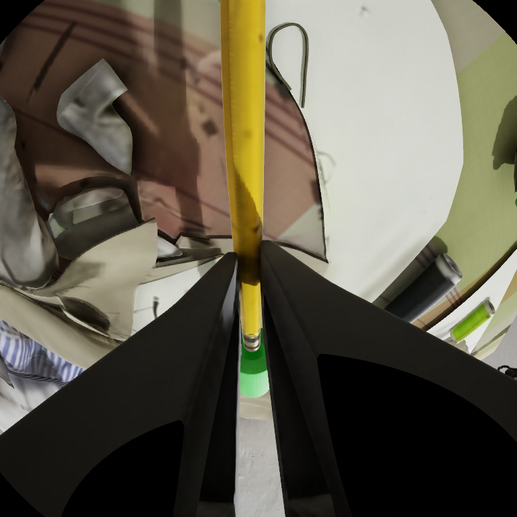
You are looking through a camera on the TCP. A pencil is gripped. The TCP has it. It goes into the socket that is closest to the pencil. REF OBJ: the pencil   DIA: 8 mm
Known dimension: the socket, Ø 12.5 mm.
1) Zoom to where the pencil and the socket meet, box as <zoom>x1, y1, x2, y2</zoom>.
<zoom>190, 310, 290, 410</zoom>
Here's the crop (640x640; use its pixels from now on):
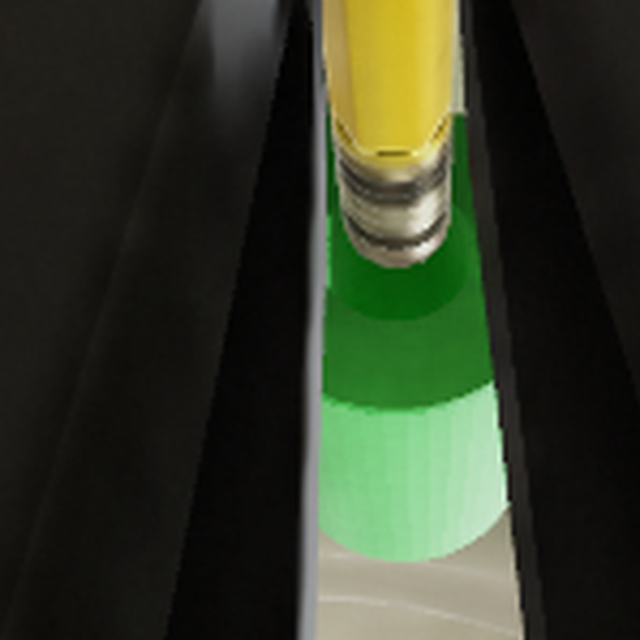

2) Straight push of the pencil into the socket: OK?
Yes. It's lined up and straight, so push it straight in.
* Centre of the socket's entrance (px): x=395, y=249
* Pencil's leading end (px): x=396, y=223
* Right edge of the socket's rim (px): x=473, y=246
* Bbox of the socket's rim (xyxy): [318, 180, 473, 321]
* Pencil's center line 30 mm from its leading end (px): x=386, y=14
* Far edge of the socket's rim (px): x=393, y=180
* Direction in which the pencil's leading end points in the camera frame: [0.00, 0.71, 0.70]
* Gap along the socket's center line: 8.7 mm
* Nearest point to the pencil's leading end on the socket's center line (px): x=394, y=206
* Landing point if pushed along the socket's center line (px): x=398, y=266
